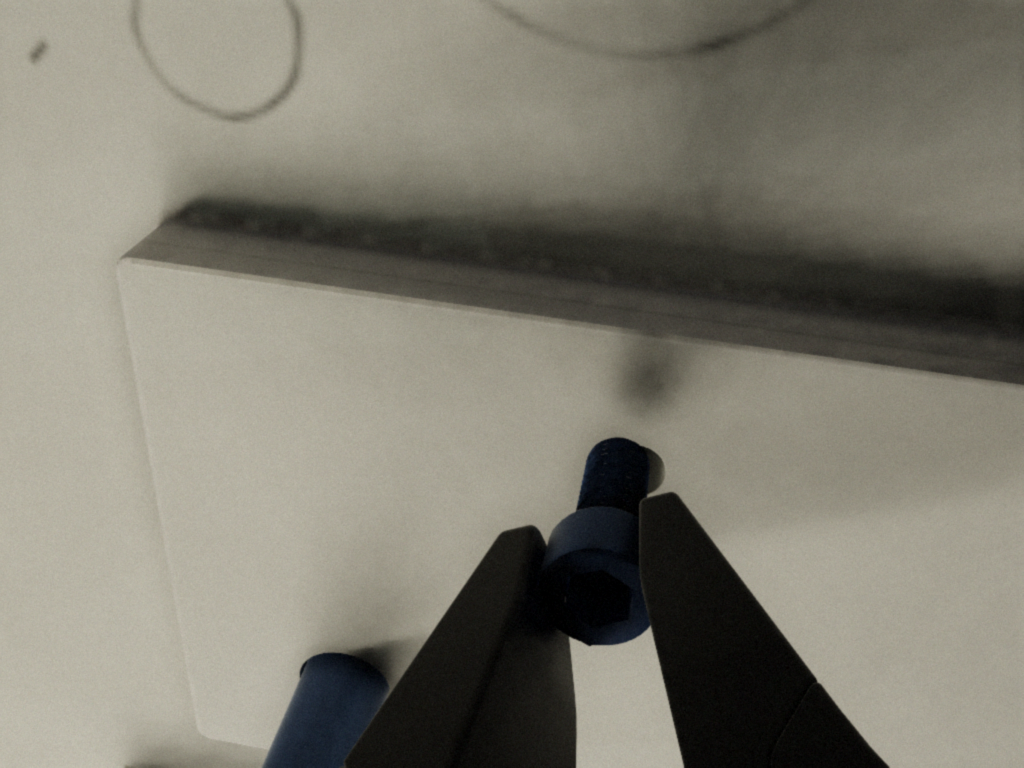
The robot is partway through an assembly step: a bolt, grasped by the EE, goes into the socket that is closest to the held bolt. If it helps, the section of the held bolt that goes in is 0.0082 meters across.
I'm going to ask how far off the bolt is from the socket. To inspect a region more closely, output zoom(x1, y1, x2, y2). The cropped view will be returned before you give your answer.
zoom(400, 230, 820, 650)
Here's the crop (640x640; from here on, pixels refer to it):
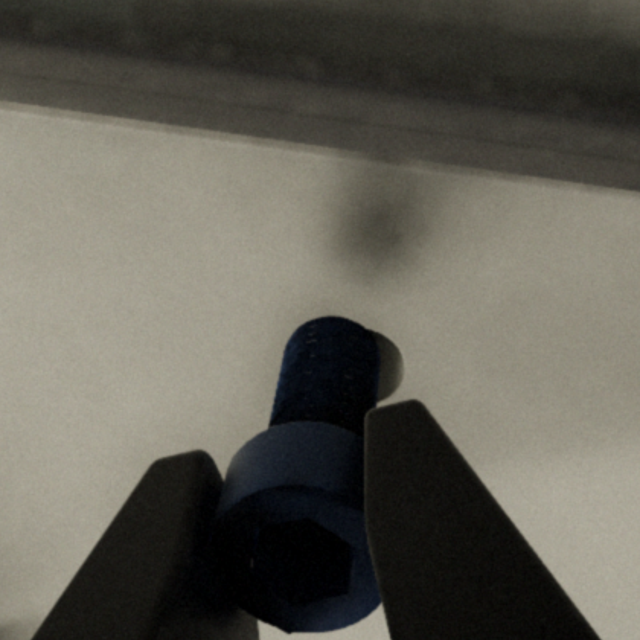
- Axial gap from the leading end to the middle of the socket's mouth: 7.9 mm

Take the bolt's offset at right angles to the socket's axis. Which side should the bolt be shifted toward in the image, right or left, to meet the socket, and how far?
Right, 2.1 mm

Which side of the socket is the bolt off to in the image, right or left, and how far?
Left, 2.1 mm
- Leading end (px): [332, 354]
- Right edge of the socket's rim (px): [404, 372]
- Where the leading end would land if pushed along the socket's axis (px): [337, 302]
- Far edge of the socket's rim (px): [352, 405]

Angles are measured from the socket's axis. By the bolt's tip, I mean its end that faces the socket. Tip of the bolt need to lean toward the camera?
Yes
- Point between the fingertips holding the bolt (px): [292, 485]
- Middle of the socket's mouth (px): [355, 367]
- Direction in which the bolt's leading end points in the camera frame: [0.18, -0.42, 0.89]

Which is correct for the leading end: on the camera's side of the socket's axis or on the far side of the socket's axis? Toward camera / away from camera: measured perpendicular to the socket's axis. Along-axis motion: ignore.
Camera's side

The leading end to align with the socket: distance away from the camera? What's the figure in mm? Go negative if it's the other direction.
7.3

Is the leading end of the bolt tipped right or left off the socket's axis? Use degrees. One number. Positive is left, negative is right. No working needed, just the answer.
-1.6
